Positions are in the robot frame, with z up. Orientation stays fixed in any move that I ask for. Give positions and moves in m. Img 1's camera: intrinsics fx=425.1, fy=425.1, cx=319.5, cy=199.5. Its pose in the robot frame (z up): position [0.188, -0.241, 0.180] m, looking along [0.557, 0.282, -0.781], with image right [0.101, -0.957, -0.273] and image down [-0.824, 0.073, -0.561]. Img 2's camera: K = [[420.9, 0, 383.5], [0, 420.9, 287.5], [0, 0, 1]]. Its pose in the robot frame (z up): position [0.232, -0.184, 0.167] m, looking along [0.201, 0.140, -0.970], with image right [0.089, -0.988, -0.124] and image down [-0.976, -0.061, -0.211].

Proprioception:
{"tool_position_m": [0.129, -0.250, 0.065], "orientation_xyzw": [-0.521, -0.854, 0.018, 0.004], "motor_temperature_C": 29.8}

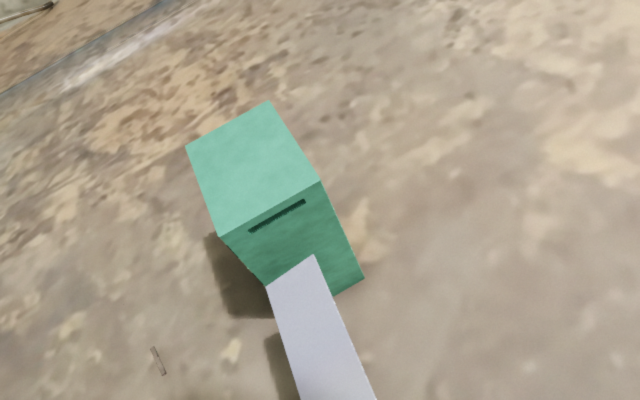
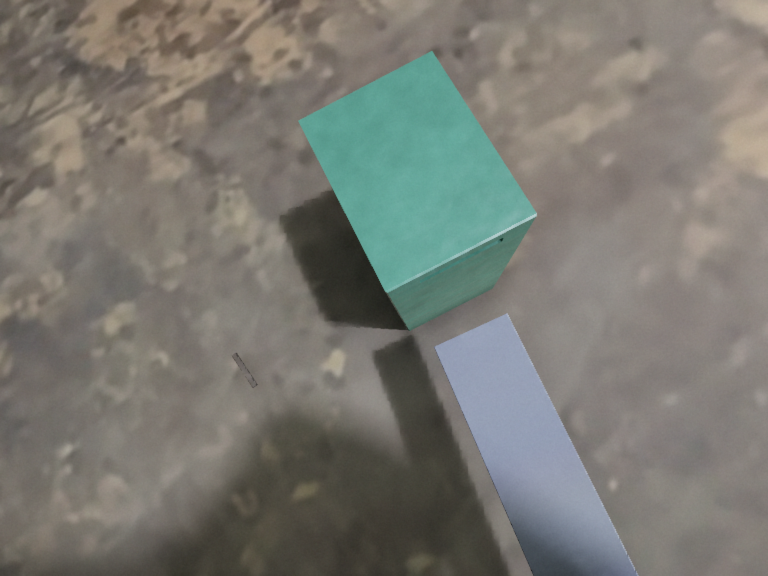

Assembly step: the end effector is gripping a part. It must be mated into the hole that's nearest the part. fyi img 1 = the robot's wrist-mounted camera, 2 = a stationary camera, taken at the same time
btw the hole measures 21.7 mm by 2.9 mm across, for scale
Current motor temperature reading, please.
29.8 C
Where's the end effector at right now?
[0.129, -0.250, 0.065]
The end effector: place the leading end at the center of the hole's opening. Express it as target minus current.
[0.015, 0.003, 0.010]
